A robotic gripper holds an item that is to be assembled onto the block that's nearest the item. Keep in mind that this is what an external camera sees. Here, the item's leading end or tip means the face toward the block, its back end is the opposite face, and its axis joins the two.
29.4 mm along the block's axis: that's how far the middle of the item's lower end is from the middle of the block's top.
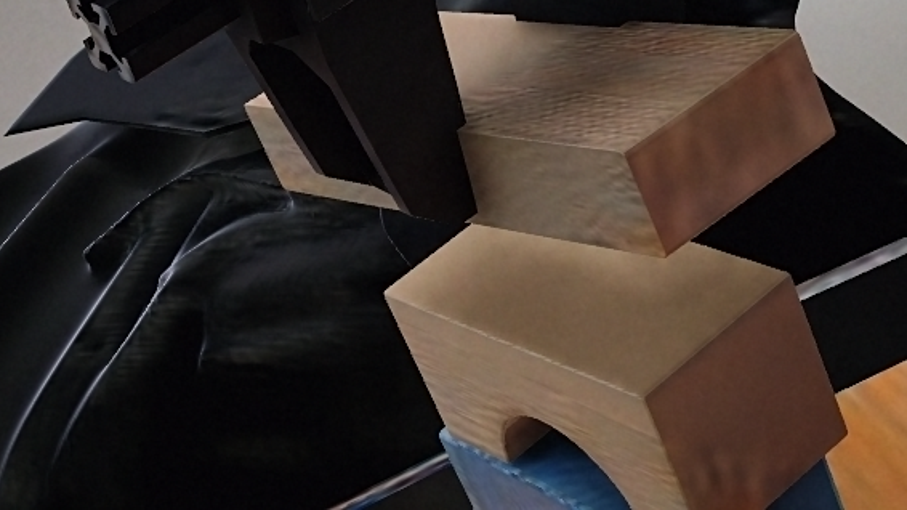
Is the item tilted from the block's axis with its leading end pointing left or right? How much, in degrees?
0°

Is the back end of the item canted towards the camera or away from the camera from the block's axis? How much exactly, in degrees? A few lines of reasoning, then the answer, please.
Leading end at x=533, y=166
10 mm back along its center line: x=505, y=100
If it were straight, that would be at x=508, y=103
The difference has a component of 4.9 px away from the camera
At about 3.43 px/mm, that's 4.9 / 3.43 = 1.4 mm
Its back end leans asin(1.4 / 10) = 8° that way, so its leading end points towards the camera
Answer: away, 8°

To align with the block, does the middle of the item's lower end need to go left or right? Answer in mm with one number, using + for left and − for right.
0.8

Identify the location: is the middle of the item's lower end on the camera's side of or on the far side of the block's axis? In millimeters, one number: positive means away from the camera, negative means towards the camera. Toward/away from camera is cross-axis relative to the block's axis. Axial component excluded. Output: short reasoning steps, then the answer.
Leading end at x=533, y=166, block at x=575, y=281
Gap along the axis ≈ 29.4 mm
Pushed straight on, it lands at x=605, y=338
Its miss has a component of 64.4 px towards the camera
Scale that way ≈ 3.75 px/mm
Offset = 64.4 / 3.75 = 17.2 mm
Answer: -17.2

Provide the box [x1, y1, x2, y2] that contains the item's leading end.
[283, 94, 839, 260]

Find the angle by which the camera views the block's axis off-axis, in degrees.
59°

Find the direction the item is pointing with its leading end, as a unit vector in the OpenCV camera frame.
[0.39, 0.86, 0.34]
